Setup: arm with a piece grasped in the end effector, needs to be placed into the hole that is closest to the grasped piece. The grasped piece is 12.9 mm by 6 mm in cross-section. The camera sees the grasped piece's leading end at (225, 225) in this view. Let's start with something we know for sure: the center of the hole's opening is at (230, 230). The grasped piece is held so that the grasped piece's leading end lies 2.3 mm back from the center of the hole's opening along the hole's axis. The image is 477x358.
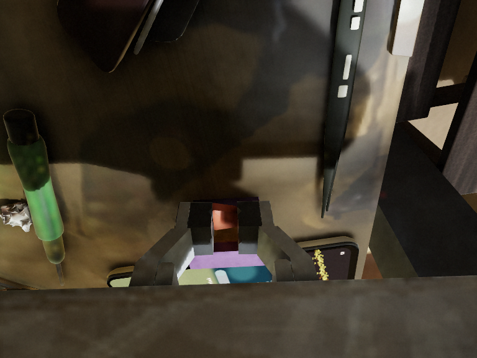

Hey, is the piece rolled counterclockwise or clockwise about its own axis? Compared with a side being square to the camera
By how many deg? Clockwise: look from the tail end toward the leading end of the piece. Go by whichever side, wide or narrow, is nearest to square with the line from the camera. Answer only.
1° counterclockwise

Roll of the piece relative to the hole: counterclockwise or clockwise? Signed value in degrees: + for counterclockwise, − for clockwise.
7

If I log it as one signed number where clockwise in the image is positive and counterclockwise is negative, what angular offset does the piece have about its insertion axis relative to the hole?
-7°

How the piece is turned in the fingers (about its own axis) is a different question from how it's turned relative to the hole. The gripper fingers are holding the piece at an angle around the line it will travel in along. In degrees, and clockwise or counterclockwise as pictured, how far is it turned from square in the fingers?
6 degrees, counterclockwise

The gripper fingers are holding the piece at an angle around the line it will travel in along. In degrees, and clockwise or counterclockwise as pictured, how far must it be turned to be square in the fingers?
6 degrees, clockwise

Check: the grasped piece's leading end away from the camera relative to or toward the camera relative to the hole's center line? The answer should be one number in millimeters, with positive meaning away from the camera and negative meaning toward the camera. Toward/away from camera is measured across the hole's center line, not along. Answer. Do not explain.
2

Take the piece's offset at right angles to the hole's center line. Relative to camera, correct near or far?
Near
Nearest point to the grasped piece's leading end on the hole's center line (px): (229, 227)
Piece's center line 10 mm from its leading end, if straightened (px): (224, 211)
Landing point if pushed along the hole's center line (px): (226, 228)
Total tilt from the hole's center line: 1°
